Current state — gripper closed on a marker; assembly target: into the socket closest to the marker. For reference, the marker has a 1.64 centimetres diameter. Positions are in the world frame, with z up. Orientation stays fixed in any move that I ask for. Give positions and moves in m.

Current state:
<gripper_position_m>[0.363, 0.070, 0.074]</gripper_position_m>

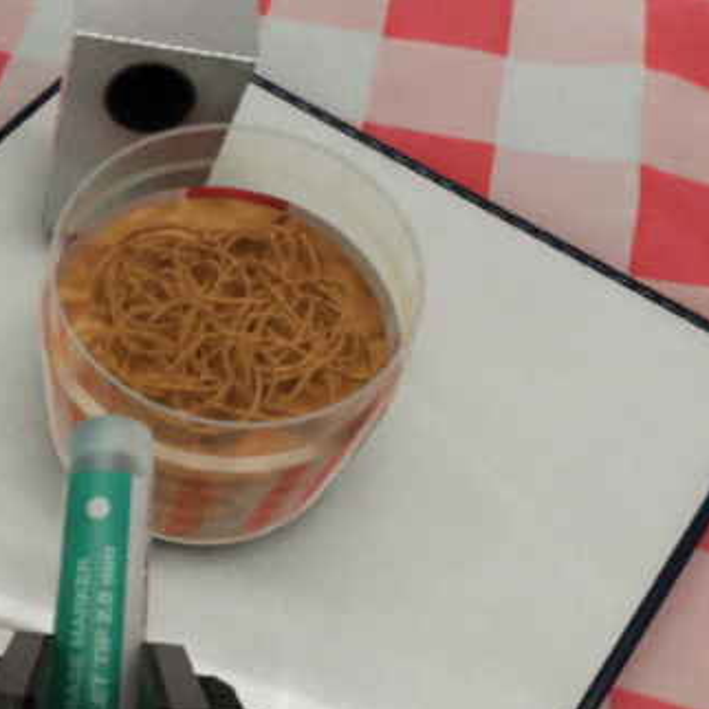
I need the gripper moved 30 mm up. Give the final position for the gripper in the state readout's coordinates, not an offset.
[0.363, 0.070, 0.104]
